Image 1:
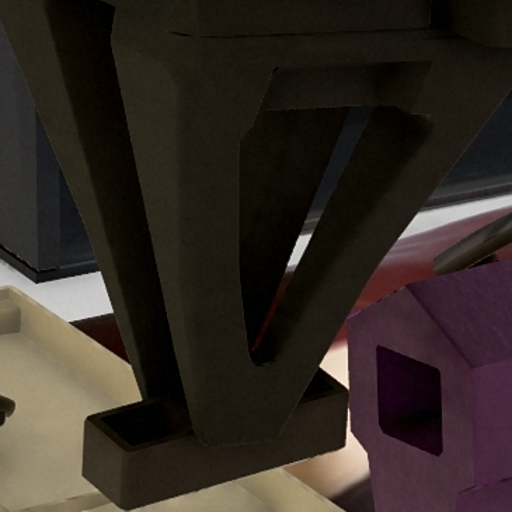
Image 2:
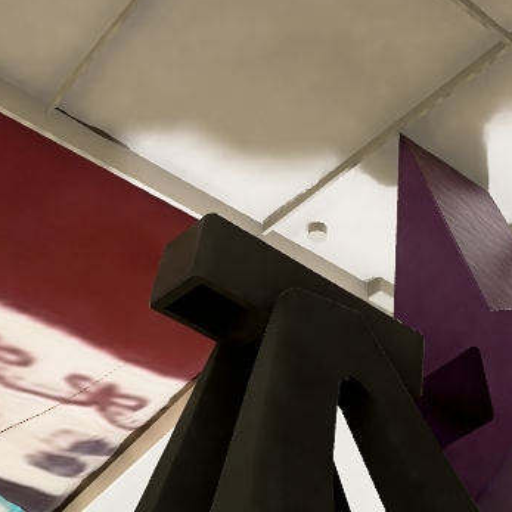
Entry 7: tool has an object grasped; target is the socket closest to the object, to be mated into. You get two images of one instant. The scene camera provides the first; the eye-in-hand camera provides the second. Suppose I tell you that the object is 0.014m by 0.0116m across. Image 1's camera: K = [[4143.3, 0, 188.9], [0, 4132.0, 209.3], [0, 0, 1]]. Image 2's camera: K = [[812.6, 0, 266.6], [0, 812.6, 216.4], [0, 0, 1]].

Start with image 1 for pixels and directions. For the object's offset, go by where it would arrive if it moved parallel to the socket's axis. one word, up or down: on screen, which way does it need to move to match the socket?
down
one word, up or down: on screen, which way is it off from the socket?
up
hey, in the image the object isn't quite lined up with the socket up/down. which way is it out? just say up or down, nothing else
up
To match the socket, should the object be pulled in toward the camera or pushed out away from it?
Pulled in
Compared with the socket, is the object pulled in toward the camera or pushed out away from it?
Pushed out
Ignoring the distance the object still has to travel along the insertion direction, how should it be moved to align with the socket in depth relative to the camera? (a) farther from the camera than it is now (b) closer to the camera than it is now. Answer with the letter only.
b
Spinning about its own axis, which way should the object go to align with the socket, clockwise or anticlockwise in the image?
It should go anticlockwise.
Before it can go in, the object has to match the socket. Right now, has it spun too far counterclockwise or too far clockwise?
clockwise
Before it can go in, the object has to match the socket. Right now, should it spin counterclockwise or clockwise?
counterclockwise
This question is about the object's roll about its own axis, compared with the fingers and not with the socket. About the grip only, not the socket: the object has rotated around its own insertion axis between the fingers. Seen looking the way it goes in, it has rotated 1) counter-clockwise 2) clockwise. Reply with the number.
2
